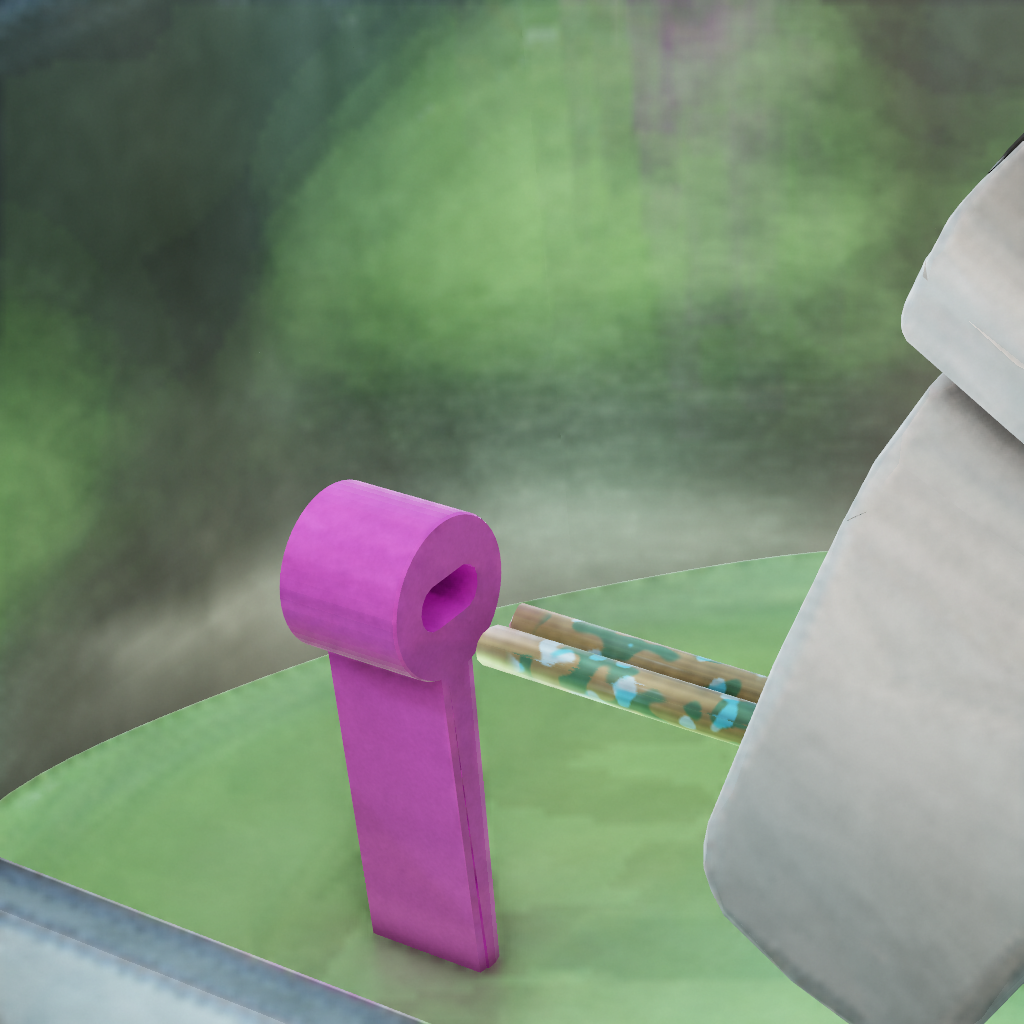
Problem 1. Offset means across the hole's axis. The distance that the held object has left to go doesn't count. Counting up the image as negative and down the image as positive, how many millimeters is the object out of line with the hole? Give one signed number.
+3.0 mm

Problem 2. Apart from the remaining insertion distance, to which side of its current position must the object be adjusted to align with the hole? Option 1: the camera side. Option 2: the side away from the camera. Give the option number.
2

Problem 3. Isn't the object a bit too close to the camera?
Yes
